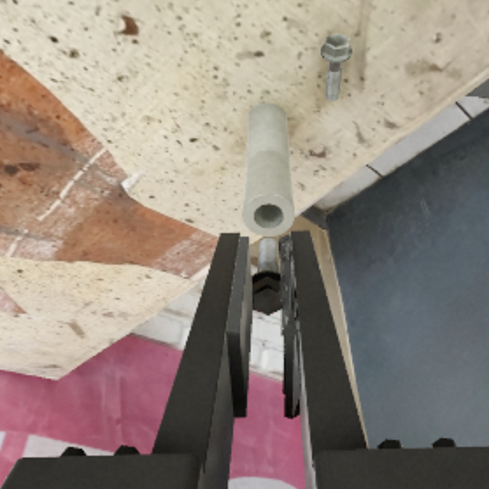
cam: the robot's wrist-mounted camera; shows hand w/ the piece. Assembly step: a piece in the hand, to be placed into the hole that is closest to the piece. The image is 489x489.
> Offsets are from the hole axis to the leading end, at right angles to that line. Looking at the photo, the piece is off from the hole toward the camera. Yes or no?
No
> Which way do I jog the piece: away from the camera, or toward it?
toward
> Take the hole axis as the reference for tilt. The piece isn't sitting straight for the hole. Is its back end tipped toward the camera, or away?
Toward
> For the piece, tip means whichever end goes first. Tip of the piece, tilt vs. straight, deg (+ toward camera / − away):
-10.4°
